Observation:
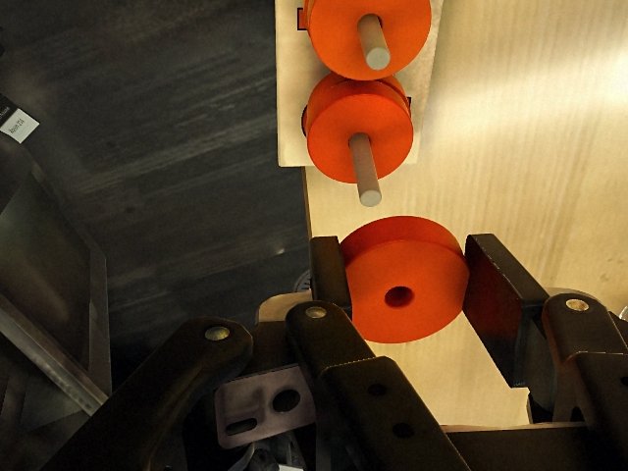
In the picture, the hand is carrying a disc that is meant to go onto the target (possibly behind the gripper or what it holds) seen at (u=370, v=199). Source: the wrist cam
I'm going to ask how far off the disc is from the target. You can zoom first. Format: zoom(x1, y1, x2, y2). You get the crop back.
zoom(290, 120, 520, 350)
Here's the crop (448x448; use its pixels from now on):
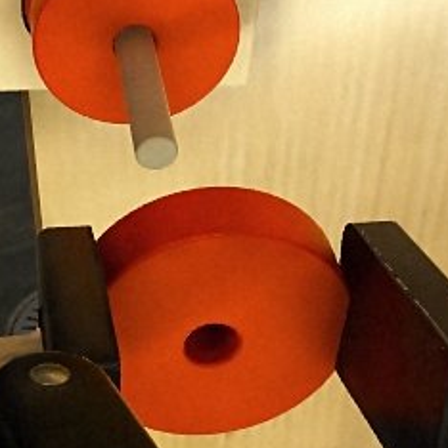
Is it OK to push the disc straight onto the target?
No. Tilt the disc's back end 4° to the far side, pivoting on its leading end. Move the disc 2.3 mm left. Then slide it straight on.
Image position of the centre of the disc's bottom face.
(203, 291)
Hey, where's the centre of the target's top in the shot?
(157, 154)
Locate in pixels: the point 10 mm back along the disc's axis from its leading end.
(216, 340)
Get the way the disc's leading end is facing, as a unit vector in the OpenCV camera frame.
[-0.07, -0.61, 0.79]
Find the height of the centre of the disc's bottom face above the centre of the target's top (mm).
31.0 mm
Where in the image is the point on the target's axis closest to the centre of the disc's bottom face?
(187, 294)
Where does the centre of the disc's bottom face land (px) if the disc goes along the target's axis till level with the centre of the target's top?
(171, 151)
